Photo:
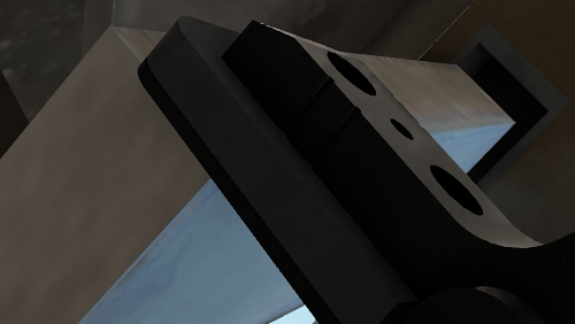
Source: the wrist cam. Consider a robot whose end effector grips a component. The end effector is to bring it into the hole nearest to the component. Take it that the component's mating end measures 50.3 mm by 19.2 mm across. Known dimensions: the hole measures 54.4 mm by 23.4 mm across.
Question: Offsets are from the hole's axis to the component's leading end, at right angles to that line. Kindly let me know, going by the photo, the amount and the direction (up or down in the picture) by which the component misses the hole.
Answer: Down, 2.3 mm
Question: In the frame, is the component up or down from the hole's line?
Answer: It's down from the line in the frame.
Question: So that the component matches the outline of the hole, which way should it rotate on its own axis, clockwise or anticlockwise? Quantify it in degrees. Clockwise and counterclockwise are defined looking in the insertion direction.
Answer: 0°
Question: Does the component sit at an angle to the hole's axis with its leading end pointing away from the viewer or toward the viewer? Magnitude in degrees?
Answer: 0°
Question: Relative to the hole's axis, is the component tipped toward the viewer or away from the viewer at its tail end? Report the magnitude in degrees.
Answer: 0°
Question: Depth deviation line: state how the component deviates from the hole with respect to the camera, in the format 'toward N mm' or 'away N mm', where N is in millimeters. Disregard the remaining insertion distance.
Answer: away 3.8 mm
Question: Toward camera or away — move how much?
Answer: 3.8 mm toward the camera.
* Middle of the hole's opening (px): (436,155)
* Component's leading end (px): (414,169)
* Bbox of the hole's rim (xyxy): [331, 42, 548, 267]
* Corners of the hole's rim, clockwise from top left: (479,42), (548,110), (393,267), (331,197)
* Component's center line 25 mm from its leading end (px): (381,177)
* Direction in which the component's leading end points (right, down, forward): [0.34, 0.09, 0.94]
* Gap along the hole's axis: 8.0 mm
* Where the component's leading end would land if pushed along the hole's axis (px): (423,167)
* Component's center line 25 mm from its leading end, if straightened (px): (381,176)
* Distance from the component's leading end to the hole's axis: 4.4 mm
